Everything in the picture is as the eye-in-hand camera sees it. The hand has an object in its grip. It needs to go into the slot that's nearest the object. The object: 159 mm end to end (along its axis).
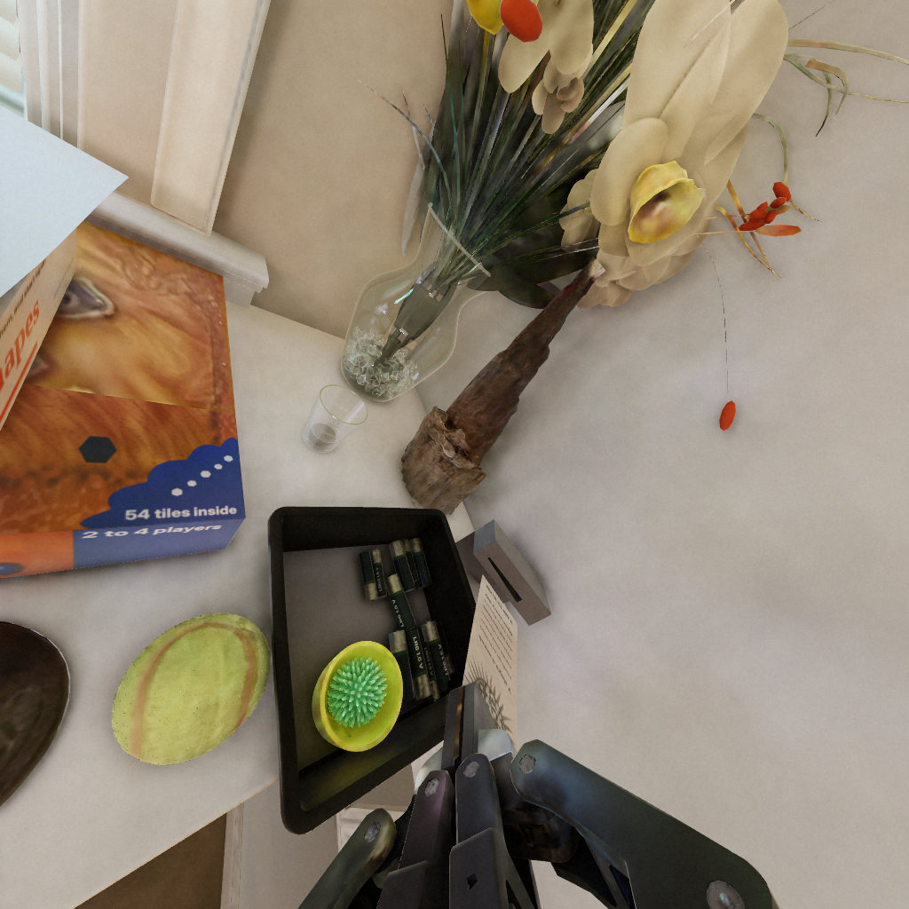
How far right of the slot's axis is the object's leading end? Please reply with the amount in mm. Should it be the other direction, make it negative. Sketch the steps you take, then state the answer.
Leading end at (499, 599), slot at (505, 579)
Gap along the axis ≈ 32.0 mm
Pushed straight in, it lands at (498, 577)
Its miss has a component of 6.5 px left
Scale that way ≈ 1.02 px/mm
Offset = 6.5 / 1.02 = 6.4 mm
=> -6.4

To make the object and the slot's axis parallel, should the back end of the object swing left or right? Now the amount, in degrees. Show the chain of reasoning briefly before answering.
Leading end at (499, 599)
50 mm back along its center line: (497, 628)
If it were straight, that would be at (502, 644)
The difference has a component of 3.5 px left
At about 1.36 px/mm, that's 3.5 / 1.36 = 2.6 mm
Its back end leans asin(2.6 / 50) = 3° that way, so its leading end points right
=> 3 degrees right

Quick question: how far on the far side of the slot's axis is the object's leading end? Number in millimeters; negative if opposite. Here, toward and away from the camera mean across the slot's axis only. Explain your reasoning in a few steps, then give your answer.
Leading end at (499, 599), slot at (505, 579)
Gap along the axis ≈ 32.0 mm
Pushed straight in, it lands at (498, 577)
Its miss has a component of 2.1 px closer to the camera
Scale that way ≈ 0.89 px/mm
Offset = 2.1 / 0.89 = 2.4 mm
=> -2.4

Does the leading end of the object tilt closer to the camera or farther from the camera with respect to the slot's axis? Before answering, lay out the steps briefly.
If it were straight, the object would be seen about 38° from end-on
It's seen about 24° from end-on
Its back end leans 38 - 24 = 14° closer to the camera, so its leading end points farther from the camera
=> Farther

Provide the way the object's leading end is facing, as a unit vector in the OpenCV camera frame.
[0.17, 0.01, 0.99]

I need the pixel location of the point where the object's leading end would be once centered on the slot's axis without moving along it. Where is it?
(507, 601)
